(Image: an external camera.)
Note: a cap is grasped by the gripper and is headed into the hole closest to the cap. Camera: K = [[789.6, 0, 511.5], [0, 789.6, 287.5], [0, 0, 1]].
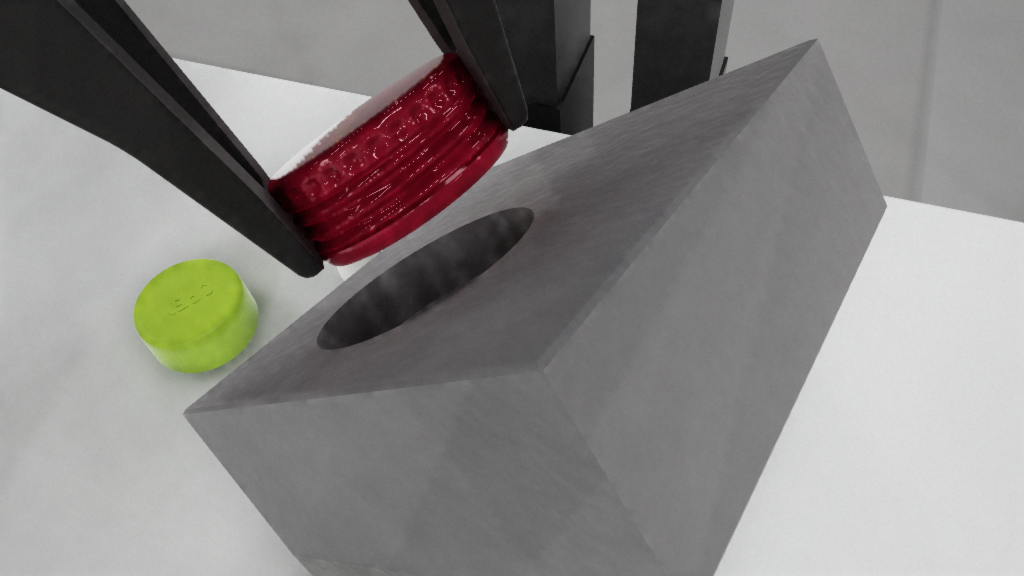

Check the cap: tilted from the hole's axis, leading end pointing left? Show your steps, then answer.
Leading end at (419, 199)
10 mm back along its center line: (384, 151)
If it were straight, that would be at (387, 148)
The difference has a component of 4.9 px left
At about 6.02 px/mm, that's 4.9 / 6.02 = 0.8 mm
Its back end leans asin(0.8 / 10) = 5° that way, so its leading end points right
Final answer: no
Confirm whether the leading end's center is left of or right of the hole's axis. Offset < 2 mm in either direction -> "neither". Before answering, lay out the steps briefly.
Leading end at (419, 199), hole at (424, 274)
Gap along the axis ≈ 11.4 mm
Pushed straight in, it lands at (453, 255)
Its miss has a component of 34.5 px right
Scale that way ≈ 5.76 px/mm
Offset = 34.5 / 5.76 = 6.0 mm
Final answer: right
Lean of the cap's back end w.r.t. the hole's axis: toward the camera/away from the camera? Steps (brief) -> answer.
If it were straight, the cap would be seen about 82° from end-on
It's seen about 79° from end-on
Its back end leans 82 - 79 = 3° toward the camera, so its leading end points away from the camera
Final answer: toward
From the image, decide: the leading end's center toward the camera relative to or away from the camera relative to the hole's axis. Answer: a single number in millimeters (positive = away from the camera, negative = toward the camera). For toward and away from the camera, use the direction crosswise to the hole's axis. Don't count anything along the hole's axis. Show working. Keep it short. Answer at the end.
Leading end at (419, 199), hole at (424, 274)
Gap along the axis ≈ 11.4 mm
Pushed straight in, it lands at (453, 255)
Its miss has a component of 0.7 px away from the camera
Scale that way ≈ 1.27 px/mm
Offset = 0.7 / 1.27 = 0.6 mm
Final answer: 0.6
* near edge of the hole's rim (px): (439, 303)
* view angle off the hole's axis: 77 degrees
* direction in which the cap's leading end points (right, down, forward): [0.54, 0.76, 0.35]
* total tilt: 6 degrees
